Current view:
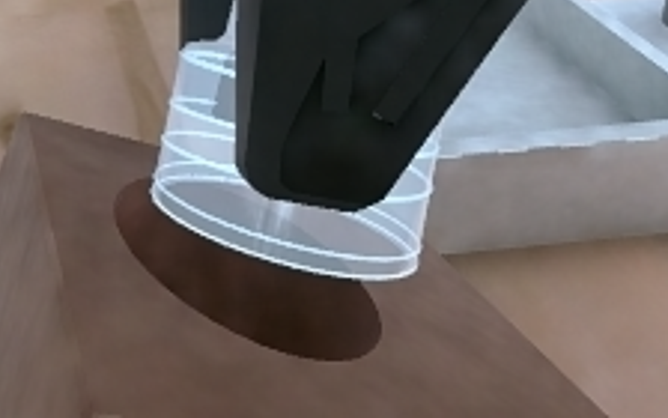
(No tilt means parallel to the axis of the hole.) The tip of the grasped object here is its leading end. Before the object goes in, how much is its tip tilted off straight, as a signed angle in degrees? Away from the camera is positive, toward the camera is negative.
-7°
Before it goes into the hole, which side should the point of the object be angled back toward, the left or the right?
It should be angled back toward the left.
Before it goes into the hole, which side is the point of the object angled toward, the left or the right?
It's angled toward the right.
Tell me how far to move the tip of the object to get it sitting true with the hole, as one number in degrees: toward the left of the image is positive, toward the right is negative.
12°
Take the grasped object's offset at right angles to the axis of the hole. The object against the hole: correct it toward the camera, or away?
toward the camera
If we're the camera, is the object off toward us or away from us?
away from us
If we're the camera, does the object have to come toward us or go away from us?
toward us
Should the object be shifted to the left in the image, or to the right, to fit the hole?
It should be shifted to the left.
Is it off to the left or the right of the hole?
right
